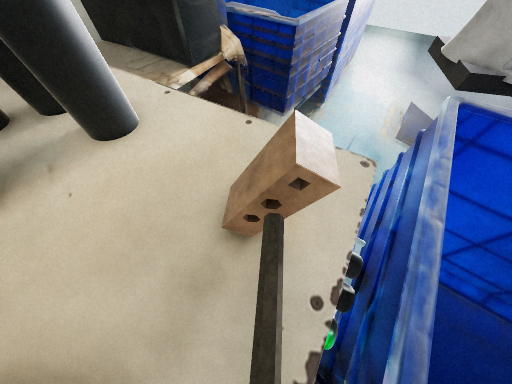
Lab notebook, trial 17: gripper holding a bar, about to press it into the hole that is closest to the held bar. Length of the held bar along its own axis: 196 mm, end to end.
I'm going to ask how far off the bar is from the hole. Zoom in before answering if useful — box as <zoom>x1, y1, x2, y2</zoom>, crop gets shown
<zoom>210, 150, 340, 280</zoom>
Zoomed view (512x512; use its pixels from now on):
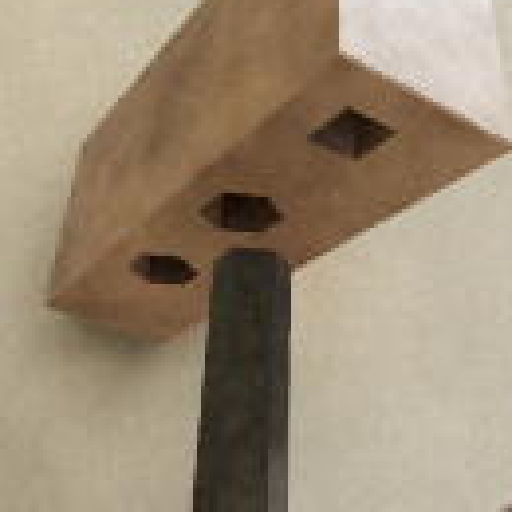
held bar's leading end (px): [252, 265]
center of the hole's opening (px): [241, 213]
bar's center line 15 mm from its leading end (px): [246, 379]
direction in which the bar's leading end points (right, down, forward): [0.10, -0.81, 0.57]
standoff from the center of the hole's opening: 12.5 mm
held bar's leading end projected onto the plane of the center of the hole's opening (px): [257, 184]
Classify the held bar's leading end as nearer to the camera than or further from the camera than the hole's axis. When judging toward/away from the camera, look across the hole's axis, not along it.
nearer
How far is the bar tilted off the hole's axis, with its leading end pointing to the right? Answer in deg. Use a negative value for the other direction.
0
